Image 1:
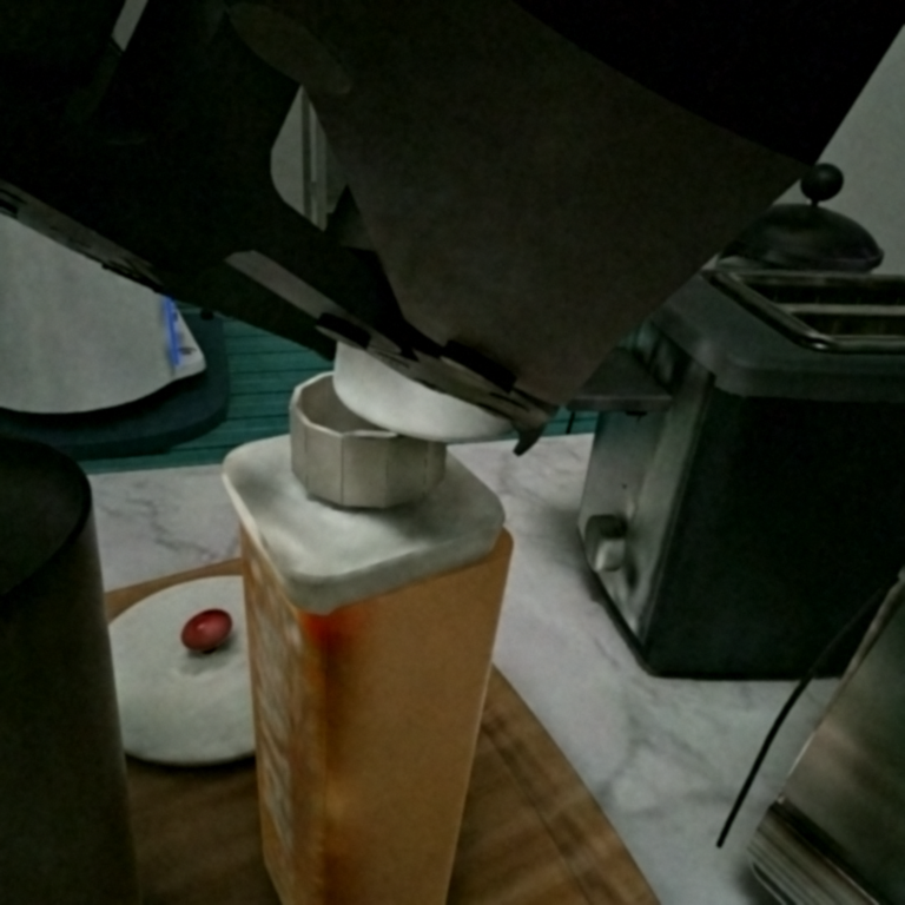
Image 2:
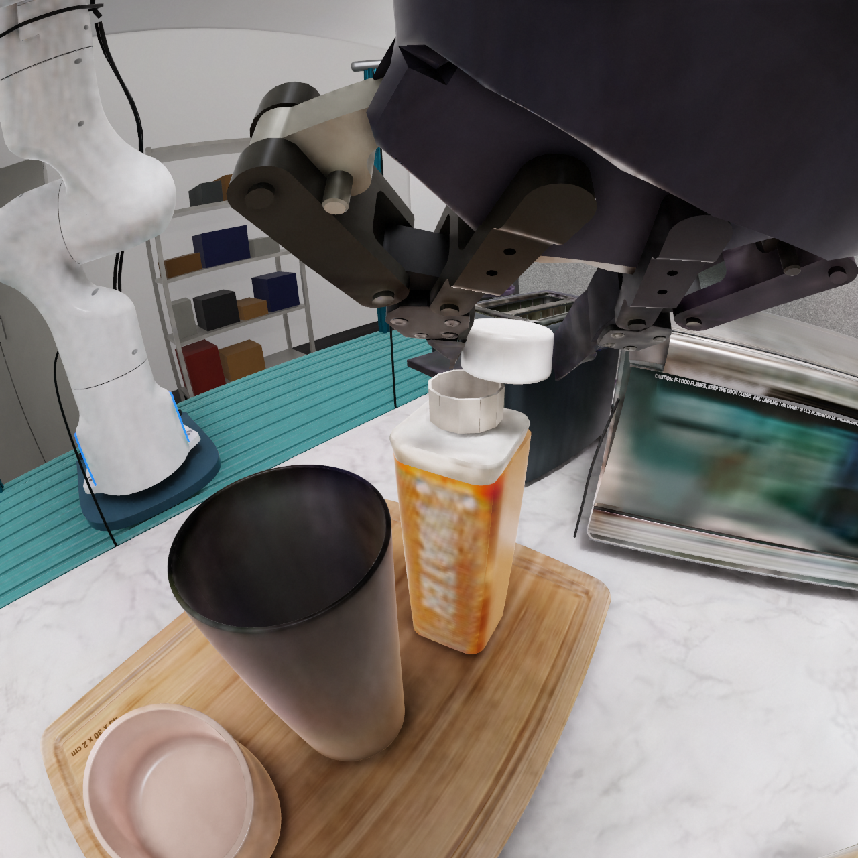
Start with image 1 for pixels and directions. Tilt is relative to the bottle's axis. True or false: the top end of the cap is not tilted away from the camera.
False
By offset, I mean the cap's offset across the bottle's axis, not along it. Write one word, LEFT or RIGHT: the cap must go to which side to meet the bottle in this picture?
LEFT
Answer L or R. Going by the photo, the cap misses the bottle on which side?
R
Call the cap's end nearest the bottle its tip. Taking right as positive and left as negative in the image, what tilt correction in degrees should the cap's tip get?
5°
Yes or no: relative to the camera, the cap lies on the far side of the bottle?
No
